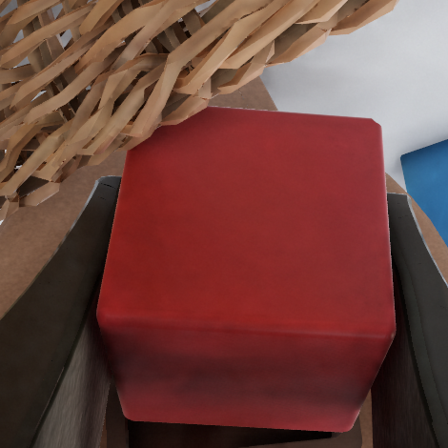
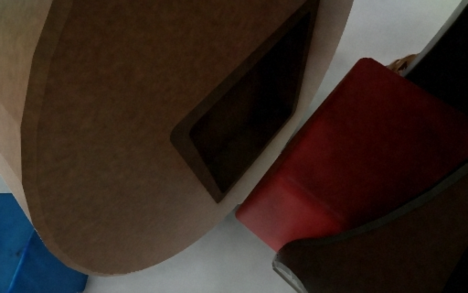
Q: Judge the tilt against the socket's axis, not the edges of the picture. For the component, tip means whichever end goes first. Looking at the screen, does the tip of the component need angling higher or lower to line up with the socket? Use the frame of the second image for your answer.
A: Lower

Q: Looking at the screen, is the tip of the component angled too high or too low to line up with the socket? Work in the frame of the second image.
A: Too high

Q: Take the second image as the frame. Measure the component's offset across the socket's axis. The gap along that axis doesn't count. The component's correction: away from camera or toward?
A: Away from the camera.

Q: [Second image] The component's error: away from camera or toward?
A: Toward the camera.

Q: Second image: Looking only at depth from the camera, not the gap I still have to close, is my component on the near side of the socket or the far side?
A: It's on the near side.

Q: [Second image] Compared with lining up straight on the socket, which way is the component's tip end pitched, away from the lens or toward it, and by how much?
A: Toward the lens, 12.5°

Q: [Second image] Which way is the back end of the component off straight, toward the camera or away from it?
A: Away from the camera, by 12.5°.

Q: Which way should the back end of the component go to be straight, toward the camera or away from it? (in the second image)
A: Toward the camera, by 12.5°.

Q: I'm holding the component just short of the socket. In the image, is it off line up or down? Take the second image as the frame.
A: down

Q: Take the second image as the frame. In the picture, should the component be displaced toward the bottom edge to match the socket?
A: No
